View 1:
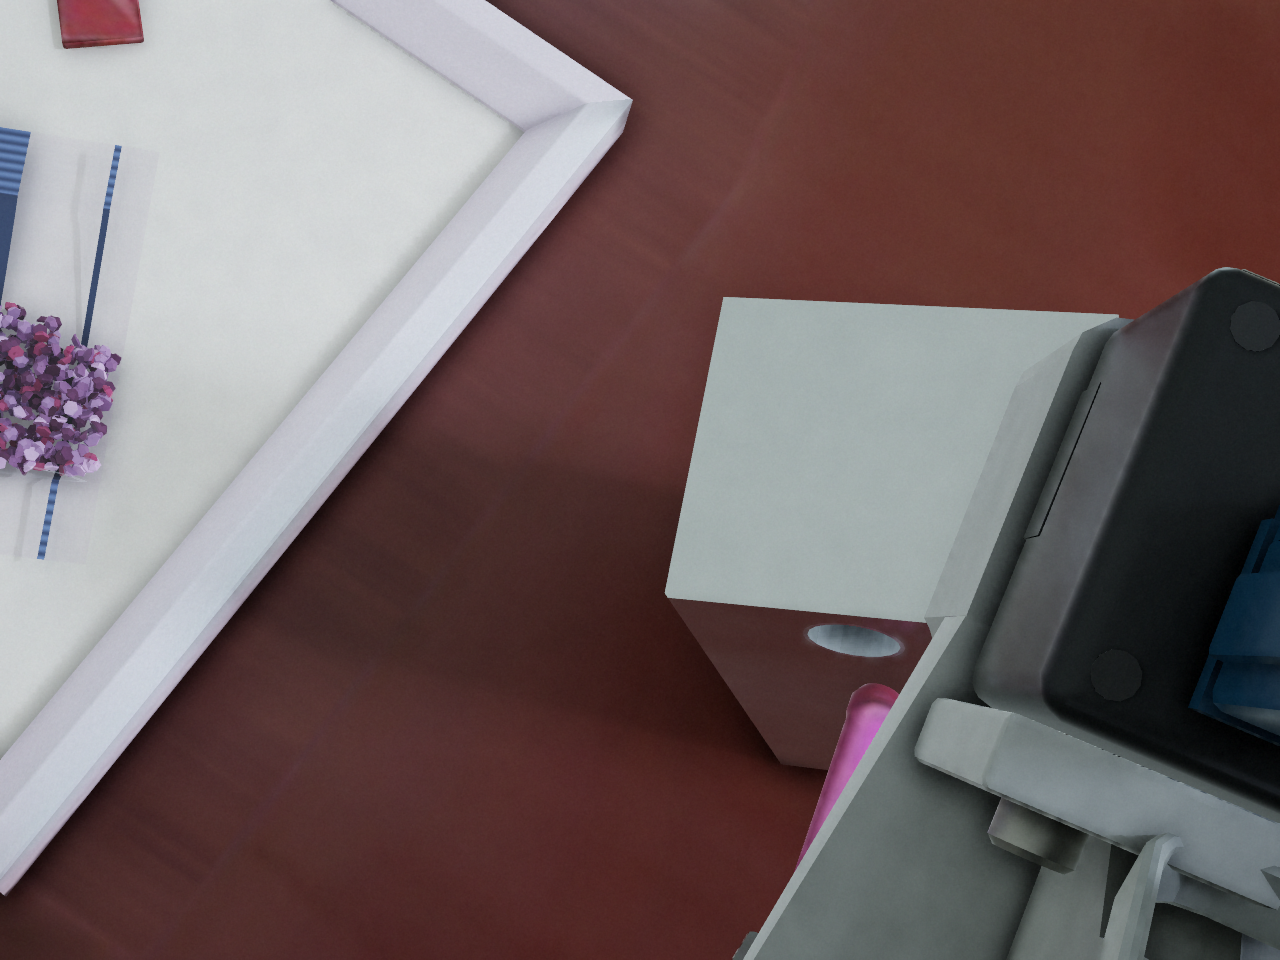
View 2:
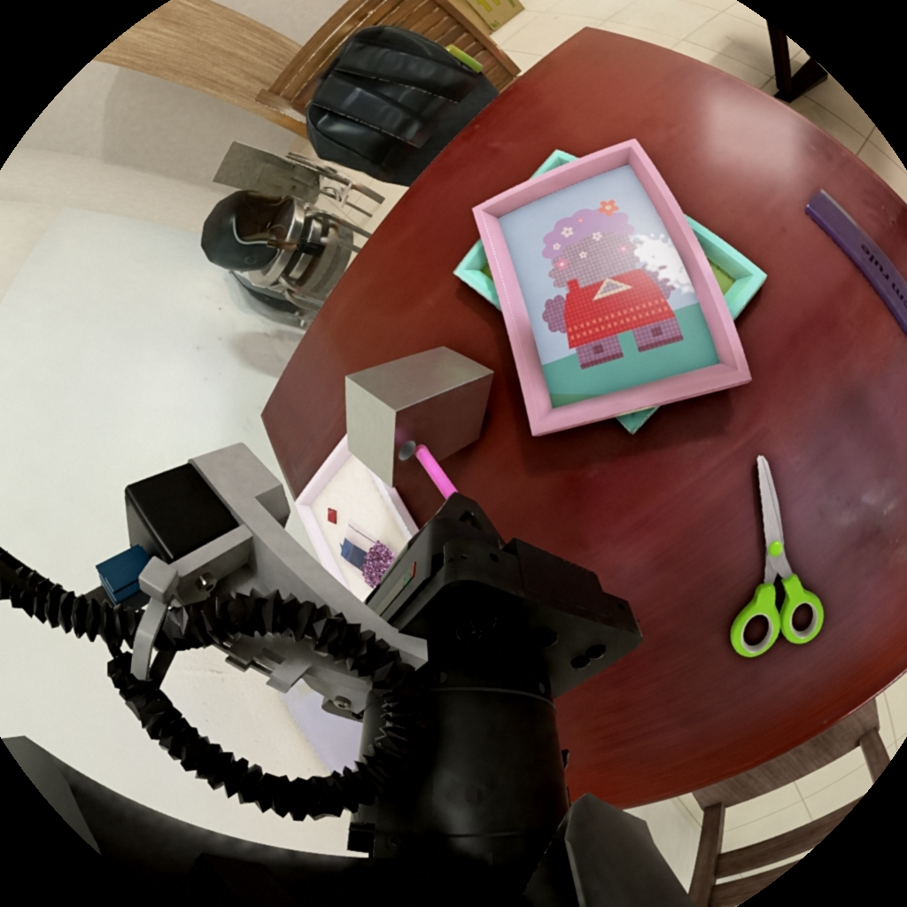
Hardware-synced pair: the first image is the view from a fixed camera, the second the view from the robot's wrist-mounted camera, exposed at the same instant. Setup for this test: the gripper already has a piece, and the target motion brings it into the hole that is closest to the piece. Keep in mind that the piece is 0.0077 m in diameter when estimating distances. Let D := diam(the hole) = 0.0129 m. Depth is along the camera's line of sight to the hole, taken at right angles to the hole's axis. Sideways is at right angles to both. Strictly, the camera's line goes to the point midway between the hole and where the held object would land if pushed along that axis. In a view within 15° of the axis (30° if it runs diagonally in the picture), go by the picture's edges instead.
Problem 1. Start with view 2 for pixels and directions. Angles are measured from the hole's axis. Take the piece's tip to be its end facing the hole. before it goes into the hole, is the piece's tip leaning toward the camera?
no
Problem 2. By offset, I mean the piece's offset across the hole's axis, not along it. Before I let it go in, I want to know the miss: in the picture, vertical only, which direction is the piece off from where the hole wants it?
Up
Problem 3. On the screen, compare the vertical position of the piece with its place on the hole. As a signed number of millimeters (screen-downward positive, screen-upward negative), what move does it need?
+5.0 mm
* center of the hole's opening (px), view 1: x=853, y=640
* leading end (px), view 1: x=880, y=695
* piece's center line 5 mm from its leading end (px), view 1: x=871, y=725
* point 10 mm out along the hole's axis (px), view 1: x=842, y=709
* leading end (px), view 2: x=419, y=448
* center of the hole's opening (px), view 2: x=407, y=450
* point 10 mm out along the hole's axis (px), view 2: x=418, y=459
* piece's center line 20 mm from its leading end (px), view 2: x=435, y=472
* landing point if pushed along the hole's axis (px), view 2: x=411, y=442
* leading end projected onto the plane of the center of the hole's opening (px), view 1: x=887, y=650
